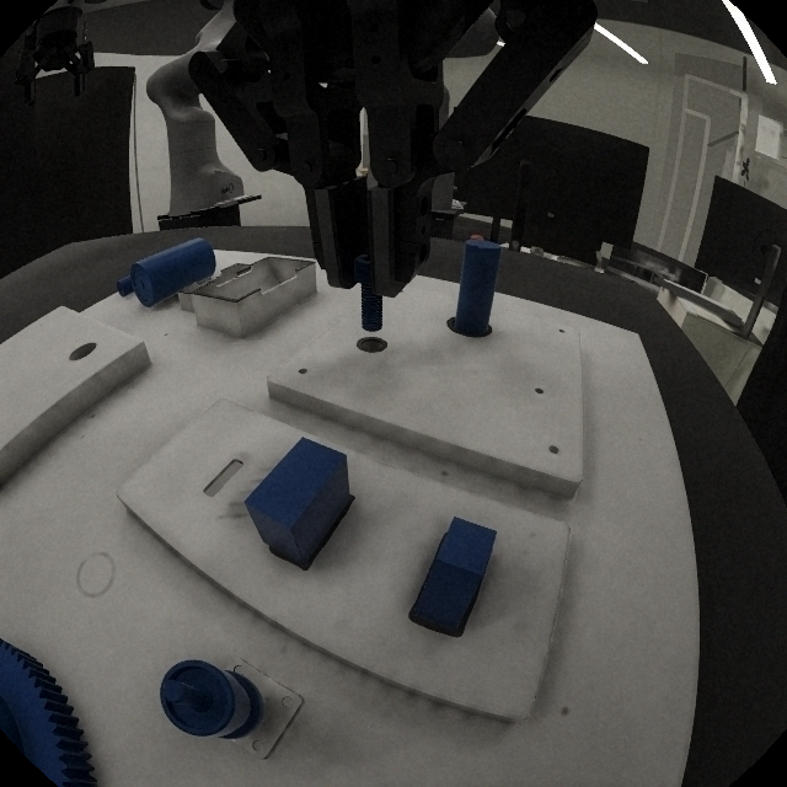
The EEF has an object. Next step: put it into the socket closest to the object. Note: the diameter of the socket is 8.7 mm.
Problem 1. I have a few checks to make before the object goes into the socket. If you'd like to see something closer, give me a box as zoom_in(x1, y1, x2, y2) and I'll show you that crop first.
zoom_in(310, 250, 440, 380)
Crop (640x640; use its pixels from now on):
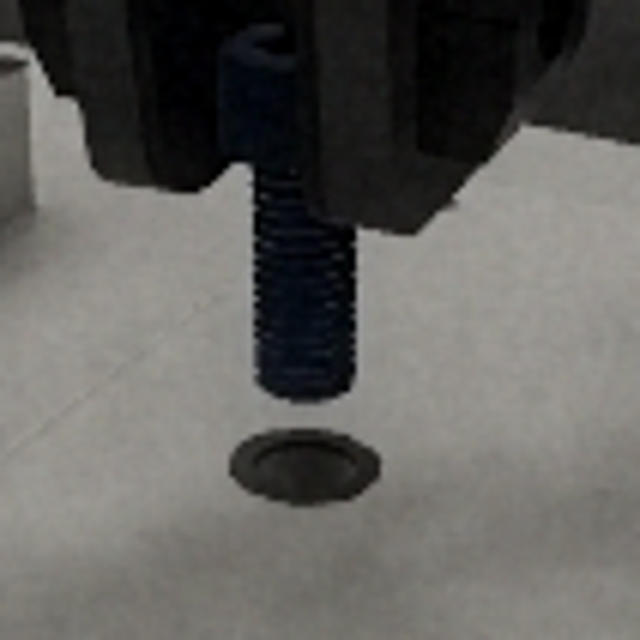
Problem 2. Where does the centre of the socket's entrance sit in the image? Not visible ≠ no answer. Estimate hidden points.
(305, 464)
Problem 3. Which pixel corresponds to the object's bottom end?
(305, 382)
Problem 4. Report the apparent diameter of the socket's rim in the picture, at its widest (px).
105
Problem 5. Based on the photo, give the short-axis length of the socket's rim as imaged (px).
52
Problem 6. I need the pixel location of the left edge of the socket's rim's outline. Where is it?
(251, 464)
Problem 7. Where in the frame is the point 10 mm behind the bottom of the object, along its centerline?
(304, 267)
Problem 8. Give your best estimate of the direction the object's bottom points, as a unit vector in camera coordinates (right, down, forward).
[-0.02, 0.78, 0.62]
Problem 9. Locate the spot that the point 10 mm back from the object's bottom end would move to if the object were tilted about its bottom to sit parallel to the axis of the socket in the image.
(307, 266)
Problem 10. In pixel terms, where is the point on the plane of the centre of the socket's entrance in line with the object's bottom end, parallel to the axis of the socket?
(304, 488)
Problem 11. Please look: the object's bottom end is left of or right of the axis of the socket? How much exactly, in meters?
0.0000 m
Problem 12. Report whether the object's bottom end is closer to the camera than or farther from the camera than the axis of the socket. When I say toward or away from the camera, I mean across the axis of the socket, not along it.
Closer
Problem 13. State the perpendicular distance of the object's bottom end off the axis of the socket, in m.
0.0039
